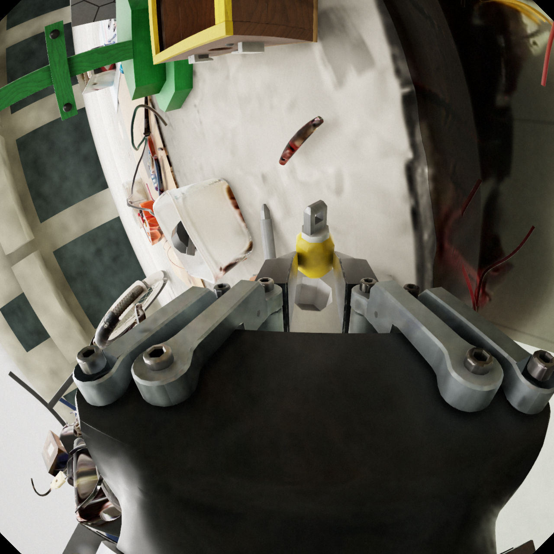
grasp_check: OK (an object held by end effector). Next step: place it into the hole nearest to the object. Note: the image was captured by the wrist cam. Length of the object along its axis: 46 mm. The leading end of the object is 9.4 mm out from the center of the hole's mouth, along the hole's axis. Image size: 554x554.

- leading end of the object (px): [314, 272]
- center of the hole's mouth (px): [311, 293]
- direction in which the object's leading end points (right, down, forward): [0.08, 0.69, 0.72]
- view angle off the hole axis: 40°
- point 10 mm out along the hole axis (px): [313, 282]
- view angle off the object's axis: 45°
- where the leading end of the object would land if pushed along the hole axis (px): [312, 283]

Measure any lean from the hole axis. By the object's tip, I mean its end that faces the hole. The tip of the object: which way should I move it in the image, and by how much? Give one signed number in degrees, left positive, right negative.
7°

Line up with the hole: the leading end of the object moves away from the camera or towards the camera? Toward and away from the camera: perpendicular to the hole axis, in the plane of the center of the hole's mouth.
towards

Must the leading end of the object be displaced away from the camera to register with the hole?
no

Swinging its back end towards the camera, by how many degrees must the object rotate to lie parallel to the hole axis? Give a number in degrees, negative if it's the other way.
0
